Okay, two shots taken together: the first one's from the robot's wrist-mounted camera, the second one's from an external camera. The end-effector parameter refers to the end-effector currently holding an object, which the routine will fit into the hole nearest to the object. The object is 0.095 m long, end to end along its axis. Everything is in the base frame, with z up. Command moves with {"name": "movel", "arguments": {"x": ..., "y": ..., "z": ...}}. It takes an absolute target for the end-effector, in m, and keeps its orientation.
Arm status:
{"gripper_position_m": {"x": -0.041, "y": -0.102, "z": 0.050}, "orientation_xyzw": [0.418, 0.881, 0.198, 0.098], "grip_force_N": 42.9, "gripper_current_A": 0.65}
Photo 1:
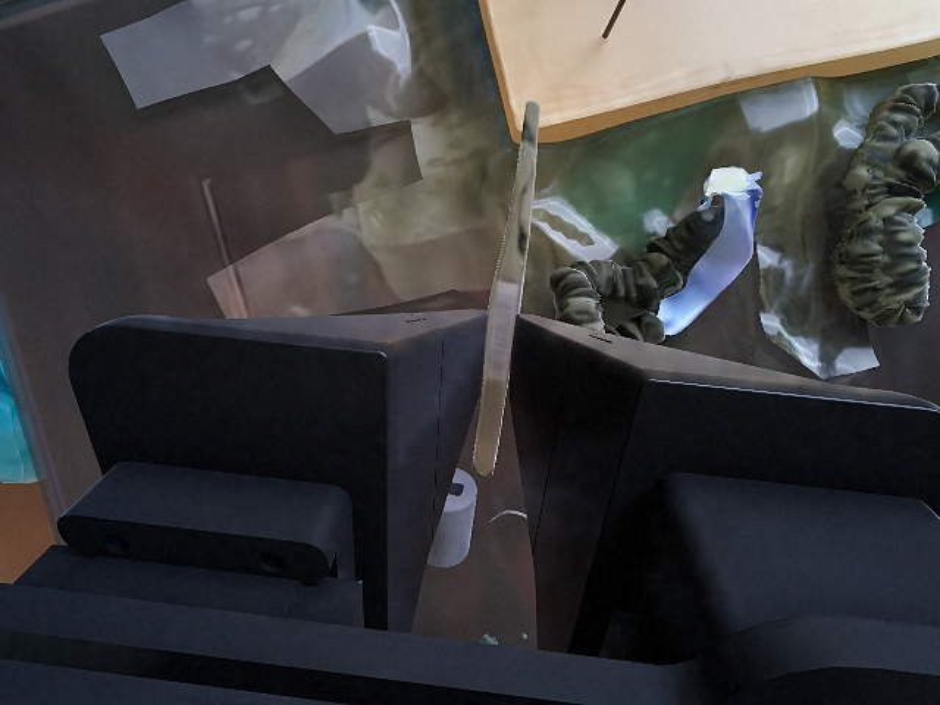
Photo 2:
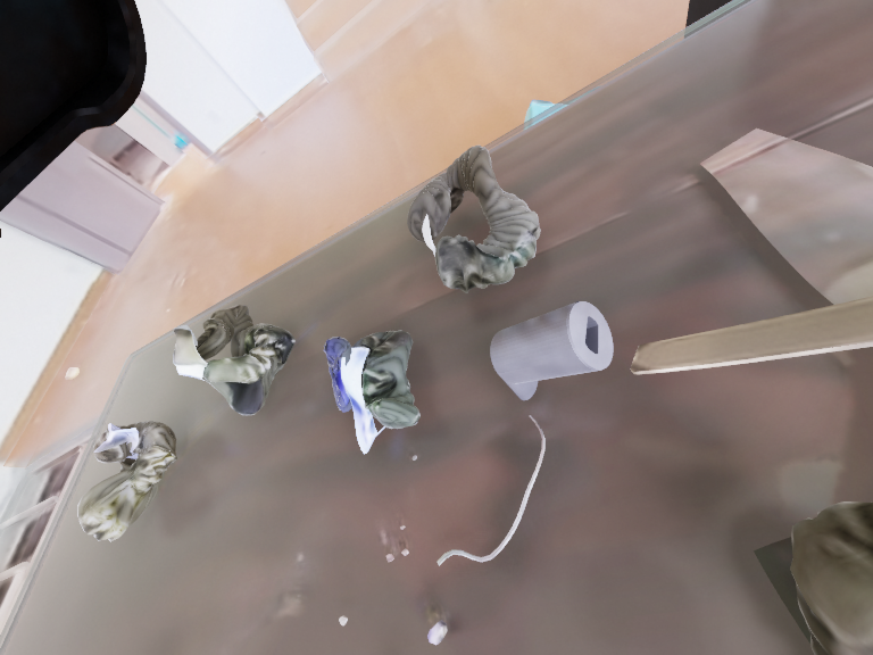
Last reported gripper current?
0.65 A

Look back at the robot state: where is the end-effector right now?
{"x": -0.041, "y": -0.102, "z": 0.050}
